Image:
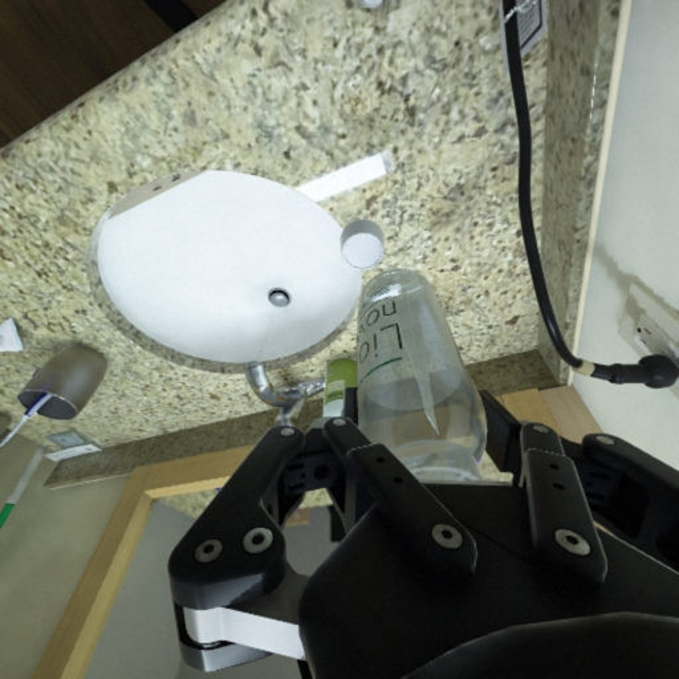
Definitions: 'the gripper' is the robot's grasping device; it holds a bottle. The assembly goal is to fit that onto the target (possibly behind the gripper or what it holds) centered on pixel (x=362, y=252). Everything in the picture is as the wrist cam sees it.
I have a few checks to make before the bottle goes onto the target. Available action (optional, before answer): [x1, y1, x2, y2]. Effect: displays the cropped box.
[290, 170, 600, 480]
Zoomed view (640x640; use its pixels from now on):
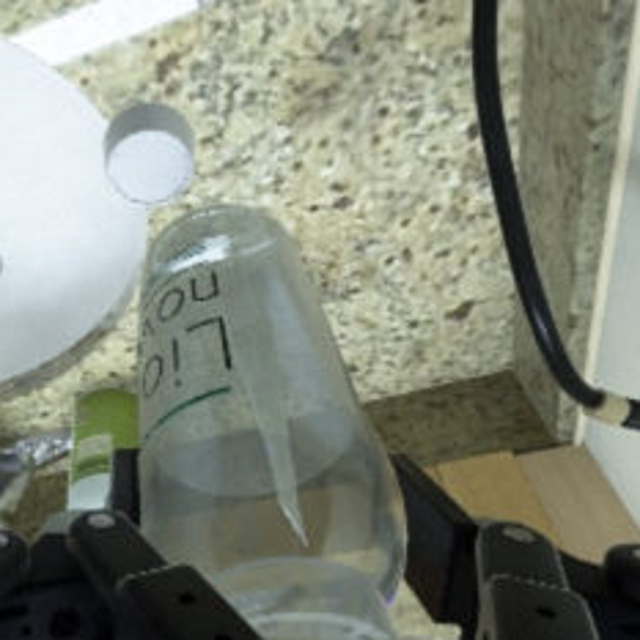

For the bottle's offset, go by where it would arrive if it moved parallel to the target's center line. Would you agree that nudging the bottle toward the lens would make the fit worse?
No

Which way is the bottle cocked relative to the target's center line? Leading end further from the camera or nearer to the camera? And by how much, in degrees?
6° further

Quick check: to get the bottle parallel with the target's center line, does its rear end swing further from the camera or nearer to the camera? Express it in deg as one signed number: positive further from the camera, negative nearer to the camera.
6

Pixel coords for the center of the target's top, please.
(150, 170)

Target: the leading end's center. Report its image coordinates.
(218, 270)

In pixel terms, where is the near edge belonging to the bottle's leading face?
(211, 201)

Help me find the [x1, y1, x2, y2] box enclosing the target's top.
[106, 129, 194, 208]

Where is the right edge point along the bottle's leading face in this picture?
(296, 259)

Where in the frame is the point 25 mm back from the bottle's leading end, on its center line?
(226, 310)

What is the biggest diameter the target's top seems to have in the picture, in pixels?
88

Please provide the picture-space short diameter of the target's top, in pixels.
78

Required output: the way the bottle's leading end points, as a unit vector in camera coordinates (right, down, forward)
[0.04, -0.62, 0.78]

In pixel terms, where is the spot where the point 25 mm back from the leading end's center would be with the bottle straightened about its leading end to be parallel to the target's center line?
(227, 315)

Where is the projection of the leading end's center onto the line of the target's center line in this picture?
(153, 224)

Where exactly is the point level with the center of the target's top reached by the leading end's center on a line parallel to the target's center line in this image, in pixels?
(208, 215)
